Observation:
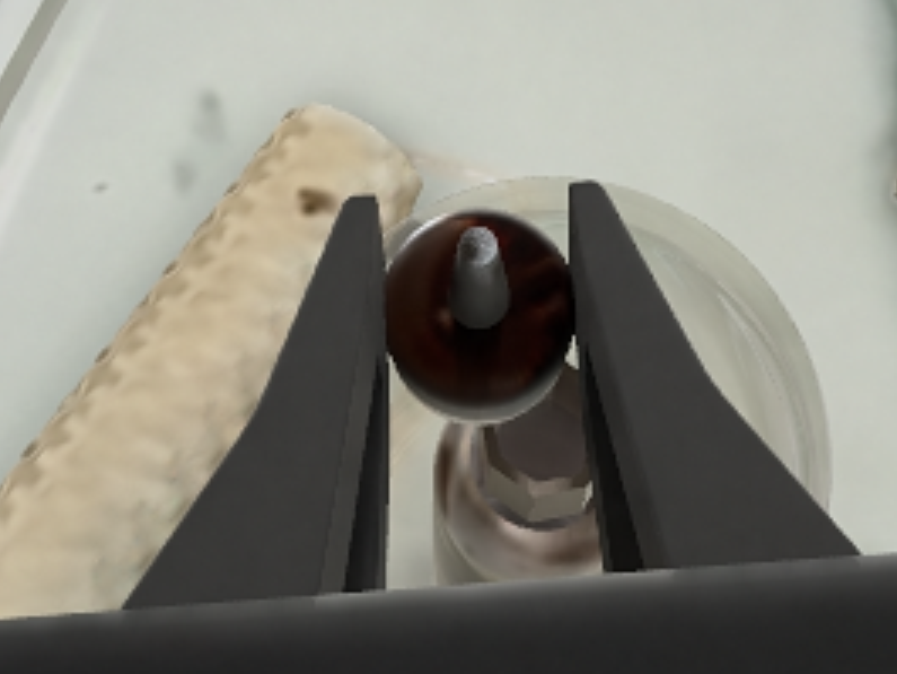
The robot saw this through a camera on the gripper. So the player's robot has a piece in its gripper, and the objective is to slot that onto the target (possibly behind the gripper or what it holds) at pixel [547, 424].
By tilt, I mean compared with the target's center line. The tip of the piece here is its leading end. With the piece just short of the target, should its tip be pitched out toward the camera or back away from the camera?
Out toward the camera

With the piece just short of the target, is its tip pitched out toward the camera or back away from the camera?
Back away from the camera

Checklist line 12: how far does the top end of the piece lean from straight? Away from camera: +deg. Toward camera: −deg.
-12°

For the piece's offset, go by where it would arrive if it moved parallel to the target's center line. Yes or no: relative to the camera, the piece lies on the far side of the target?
Yes

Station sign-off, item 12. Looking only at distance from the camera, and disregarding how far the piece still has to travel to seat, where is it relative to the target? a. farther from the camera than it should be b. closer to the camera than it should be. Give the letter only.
a

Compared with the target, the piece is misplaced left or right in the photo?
Left

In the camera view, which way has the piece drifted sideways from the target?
To the left

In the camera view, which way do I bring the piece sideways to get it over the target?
To the right
